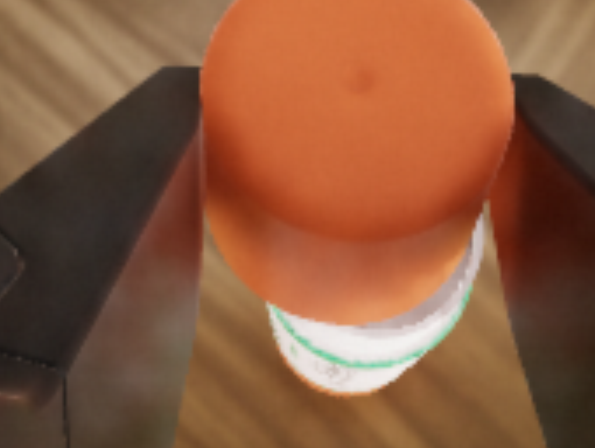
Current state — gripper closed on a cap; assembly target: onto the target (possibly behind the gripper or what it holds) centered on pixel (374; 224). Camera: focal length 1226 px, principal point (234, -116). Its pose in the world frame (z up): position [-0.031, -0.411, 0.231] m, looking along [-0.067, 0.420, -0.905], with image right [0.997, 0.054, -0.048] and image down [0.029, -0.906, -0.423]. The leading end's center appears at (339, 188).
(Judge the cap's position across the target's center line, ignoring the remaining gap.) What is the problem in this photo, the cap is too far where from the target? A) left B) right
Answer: A
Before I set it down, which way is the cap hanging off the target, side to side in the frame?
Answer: Left
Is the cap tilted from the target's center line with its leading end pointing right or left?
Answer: left
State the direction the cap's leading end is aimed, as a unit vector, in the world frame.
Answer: [-0.03, -0.19, -0.98]
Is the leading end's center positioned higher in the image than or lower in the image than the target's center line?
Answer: higher
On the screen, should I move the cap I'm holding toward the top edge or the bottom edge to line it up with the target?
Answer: bottom
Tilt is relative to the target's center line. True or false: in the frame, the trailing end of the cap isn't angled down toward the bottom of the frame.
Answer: True
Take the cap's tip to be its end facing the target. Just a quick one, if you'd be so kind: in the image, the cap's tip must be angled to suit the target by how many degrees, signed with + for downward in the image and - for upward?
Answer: -11°
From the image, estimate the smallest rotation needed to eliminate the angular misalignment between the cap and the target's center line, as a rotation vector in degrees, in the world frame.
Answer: [11, -2, 0]
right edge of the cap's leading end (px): (474, 189)
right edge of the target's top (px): (484, 223)
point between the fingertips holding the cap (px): (342, 126)
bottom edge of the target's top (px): (380, 339)
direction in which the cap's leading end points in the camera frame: [0.01, 0.58, 0.81]
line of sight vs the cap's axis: 22 degrees
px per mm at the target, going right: 9.5
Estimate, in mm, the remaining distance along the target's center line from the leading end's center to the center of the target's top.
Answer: Hard to tell when looking along the axis: probably 3 to 17 mm. A side view would settle it.
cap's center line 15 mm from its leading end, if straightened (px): (344, 153)
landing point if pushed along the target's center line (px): (335, 215)
